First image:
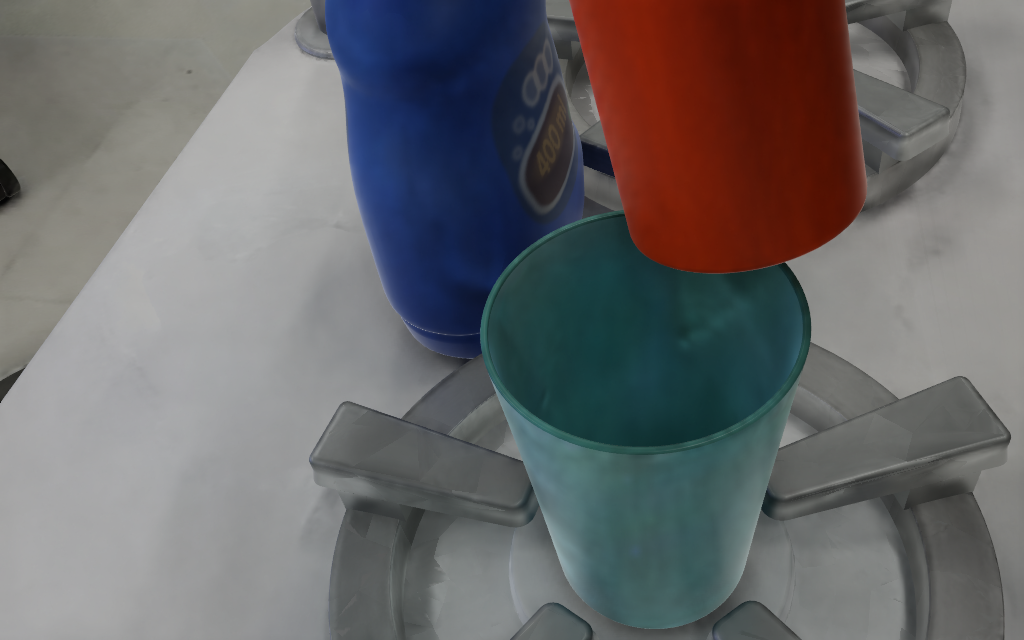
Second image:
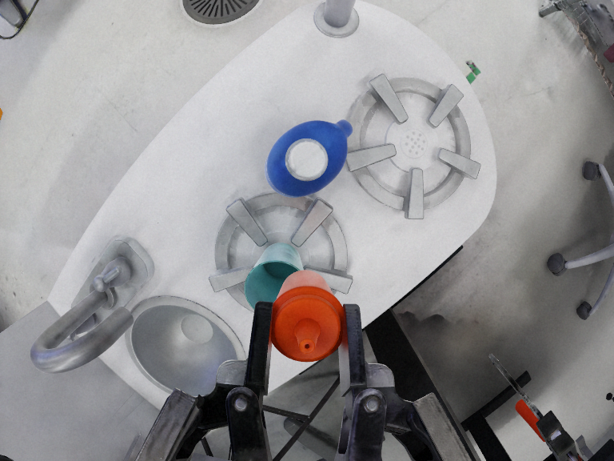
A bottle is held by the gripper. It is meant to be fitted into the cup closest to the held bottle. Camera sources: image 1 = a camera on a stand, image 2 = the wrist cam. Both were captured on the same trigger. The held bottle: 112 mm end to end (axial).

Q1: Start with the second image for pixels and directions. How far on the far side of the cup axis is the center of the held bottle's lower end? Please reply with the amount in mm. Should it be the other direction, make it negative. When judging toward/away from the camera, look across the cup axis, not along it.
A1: -2.7

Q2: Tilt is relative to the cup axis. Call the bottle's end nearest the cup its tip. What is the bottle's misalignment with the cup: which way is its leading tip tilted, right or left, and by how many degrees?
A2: Right, 2 degrees

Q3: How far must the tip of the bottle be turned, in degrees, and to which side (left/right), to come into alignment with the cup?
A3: 2 degrees, left

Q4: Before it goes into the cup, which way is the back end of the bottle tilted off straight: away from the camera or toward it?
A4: The back end is tilted 17° toward the camera.

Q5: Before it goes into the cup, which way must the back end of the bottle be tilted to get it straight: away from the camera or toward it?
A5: The back end must be tilted 17° away from the camera.

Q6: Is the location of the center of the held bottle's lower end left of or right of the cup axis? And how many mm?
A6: Right, 21.0 mm

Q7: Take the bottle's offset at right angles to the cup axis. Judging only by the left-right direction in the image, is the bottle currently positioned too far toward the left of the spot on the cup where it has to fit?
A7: No

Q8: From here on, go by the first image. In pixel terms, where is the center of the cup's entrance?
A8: (641, 317)

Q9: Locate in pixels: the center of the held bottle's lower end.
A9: (745, 210)

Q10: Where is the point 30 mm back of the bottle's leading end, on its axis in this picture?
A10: (708, 19)

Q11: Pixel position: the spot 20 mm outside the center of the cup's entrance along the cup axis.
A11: (636, 218)

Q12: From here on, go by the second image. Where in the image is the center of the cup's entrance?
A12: (276, 291)

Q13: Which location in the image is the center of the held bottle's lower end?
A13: (305, 293)

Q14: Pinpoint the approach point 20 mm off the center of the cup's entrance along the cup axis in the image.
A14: (274, 303)

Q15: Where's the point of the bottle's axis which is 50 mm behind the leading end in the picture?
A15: (305, 308)

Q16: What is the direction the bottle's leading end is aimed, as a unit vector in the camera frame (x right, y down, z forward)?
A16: [-0.02, 0.05, 1.00]

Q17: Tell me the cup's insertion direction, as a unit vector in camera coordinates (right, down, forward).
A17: [-0.03, -0.24, 0.97]

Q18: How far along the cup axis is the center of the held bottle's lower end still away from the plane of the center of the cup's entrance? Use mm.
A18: 7.6 mm

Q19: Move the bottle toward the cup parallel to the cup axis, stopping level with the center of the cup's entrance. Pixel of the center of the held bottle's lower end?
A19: (304, 289)

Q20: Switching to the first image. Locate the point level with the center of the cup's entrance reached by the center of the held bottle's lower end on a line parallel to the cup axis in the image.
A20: (743, 247)

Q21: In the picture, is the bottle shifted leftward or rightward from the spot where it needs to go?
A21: It's shifted rightward.

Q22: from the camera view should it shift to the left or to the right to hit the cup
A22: to the left
